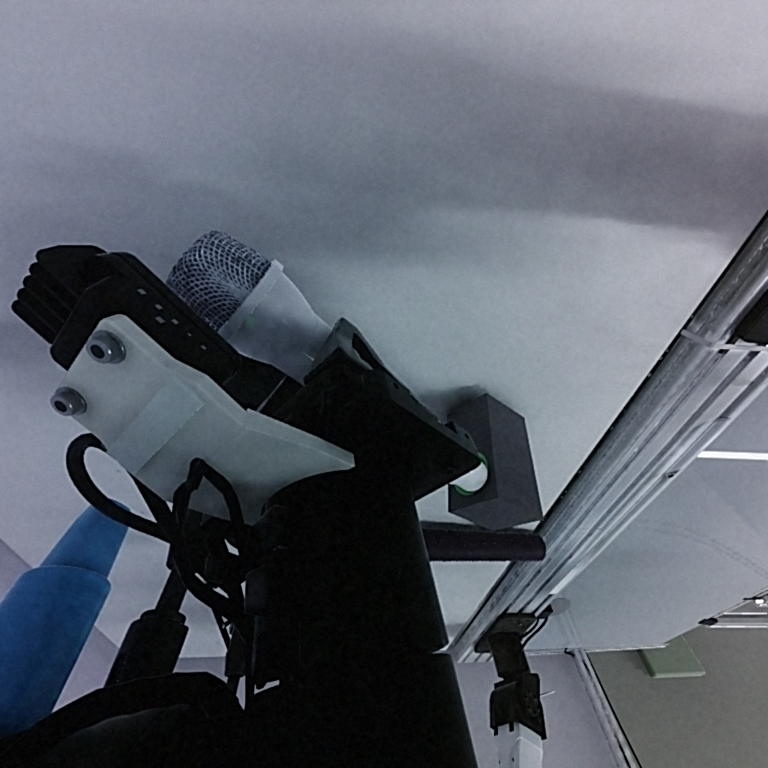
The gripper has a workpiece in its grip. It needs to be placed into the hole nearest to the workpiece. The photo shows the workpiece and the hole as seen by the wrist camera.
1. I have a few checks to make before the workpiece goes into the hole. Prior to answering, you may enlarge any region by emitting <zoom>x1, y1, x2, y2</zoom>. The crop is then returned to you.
<zoom>430, 420, 530, 520</zoom>
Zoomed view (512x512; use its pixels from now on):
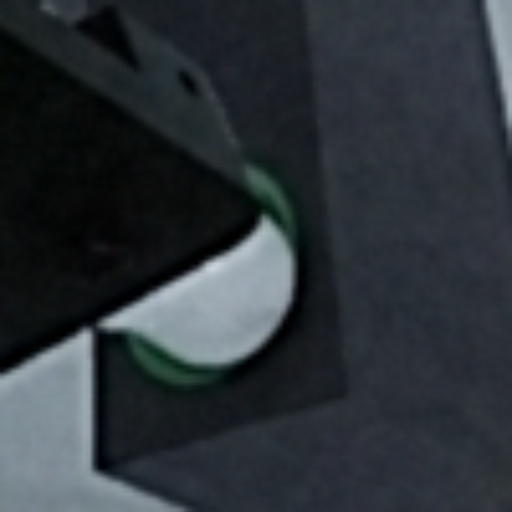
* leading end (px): [223, 288]
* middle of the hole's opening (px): [204, 270]
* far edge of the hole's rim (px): [141, 239]
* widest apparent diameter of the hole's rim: 206 px
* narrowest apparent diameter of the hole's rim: 147 px
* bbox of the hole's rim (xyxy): [129, 173, 285, 372]
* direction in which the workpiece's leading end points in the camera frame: [0.68, 0.55, 0.48]
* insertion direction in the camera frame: [0.80, 0.45, 0.40]
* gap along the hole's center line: 3.6 mm
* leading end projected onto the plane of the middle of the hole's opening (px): [239, 296]
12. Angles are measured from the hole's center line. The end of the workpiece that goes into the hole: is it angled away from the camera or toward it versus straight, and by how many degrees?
Away from the camera, 6°
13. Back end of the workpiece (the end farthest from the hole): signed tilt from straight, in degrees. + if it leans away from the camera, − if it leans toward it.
-6°
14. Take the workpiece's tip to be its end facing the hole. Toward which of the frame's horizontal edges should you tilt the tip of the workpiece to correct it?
Toward the top edge
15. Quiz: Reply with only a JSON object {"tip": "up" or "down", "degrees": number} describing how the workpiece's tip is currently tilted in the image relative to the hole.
{"tip": "down", "degrees": 7}
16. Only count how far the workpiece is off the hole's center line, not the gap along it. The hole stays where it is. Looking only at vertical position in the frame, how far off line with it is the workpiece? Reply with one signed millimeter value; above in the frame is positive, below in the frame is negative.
-1.2 mm
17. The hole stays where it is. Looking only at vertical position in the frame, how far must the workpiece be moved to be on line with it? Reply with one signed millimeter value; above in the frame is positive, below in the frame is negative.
+1.2 mm
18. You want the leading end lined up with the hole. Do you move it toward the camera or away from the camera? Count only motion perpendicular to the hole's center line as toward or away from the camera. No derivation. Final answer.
away
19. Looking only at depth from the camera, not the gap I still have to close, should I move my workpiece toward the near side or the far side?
Toward the far side.
